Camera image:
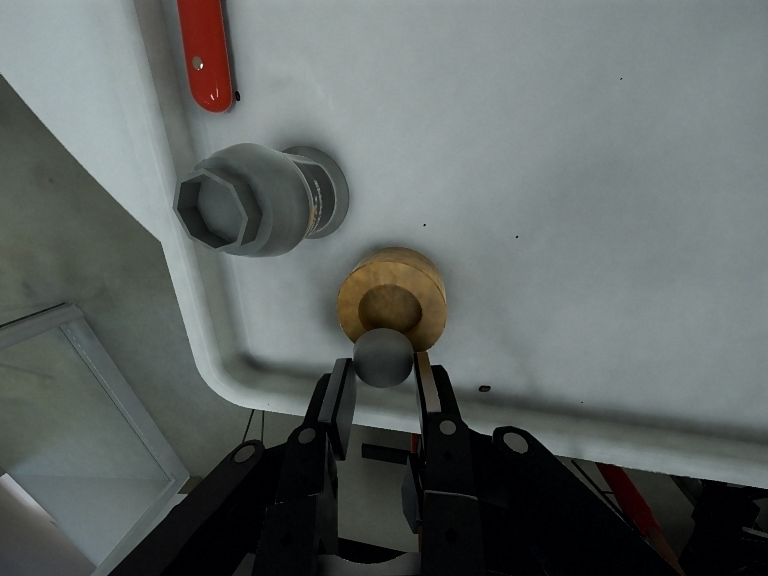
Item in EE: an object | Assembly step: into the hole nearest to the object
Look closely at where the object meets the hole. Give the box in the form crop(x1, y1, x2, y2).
crop(280, 220, 510, 450)
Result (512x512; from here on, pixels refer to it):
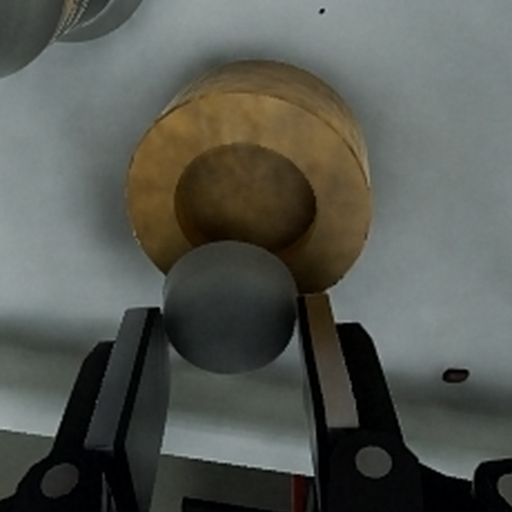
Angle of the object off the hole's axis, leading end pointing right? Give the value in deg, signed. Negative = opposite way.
-8
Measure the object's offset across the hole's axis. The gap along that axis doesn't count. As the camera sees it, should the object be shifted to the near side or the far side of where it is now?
the near side
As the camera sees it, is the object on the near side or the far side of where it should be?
the far side
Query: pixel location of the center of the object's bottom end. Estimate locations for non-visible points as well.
[230, 299]
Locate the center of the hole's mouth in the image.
[244, 210]
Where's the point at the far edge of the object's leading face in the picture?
[215, 350]
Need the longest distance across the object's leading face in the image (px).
135 px
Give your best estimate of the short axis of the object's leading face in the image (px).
111 px
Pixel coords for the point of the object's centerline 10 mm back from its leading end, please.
[228, 329]
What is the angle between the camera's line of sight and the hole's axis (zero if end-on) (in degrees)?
29 degrees
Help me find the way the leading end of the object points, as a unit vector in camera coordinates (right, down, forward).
[0.03, -0.39, 0.92]
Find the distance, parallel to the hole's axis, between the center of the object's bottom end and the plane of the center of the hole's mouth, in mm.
4.5 mm
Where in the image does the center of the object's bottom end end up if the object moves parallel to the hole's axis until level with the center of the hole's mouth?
[233, 287]
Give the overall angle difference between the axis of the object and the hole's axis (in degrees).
8 degrees
